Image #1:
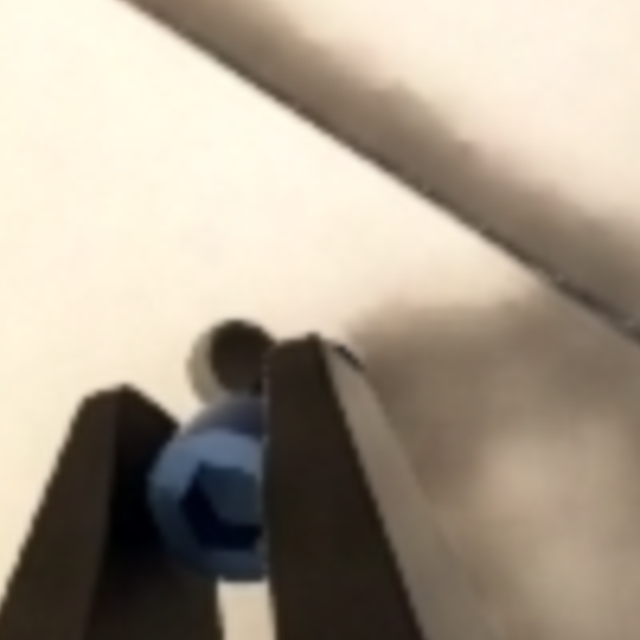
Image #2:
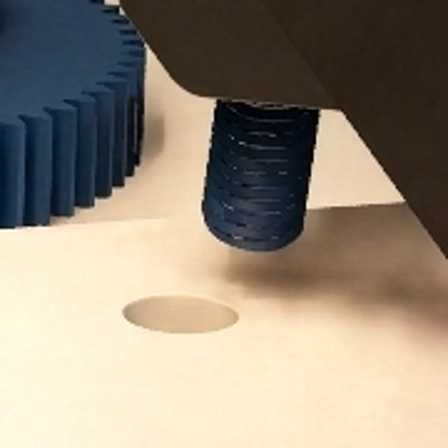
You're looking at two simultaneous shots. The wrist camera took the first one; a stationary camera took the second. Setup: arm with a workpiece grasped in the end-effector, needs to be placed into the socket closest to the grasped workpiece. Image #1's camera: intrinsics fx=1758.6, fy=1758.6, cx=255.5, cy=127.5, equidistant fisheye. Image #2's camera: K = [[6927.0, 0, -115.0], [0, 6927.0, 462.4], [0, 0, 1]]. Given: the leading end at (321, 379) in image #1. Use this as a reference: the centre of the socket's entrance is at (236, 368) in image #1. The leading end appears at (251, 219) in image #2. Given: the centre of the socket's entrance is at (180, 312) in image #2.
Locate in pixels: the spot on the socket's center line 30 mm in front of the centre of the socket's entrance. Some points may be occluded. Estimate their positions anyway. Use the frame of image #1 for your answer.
(192, 408)

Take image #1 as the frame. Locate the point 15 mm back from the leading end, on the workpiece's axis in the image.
(275, 443)

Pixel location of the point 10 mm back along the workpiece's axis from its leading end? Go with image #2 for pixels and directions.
(266, 117)

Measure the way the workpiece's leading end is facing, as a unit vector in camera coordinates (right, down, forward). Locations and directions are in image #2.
[-0.08, 0.78, 0.63]

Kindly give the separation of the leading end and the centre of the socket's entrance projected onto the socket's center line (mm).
5.8

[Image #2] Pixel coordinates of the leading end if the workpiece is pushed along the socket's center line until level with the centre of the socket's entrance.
(248, 288)

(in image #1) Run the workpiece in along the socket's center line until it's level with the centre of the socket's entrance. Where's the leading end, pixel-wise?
(325, 372)

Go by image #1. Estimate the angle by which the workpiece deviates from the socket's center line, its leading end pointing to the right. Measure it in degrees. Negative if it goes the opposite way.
11

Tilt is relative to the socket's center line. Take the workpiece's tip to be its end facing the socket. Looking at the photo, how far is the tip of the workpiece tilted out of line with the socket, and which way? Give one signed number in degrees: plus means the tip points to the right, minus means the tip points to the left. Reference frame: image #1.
11°

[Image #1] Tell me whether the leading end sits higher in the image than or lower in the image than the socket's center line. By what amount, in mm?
0.3 mm lower

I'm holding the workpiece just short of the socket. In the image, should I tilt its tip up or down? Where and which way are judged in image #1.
Down
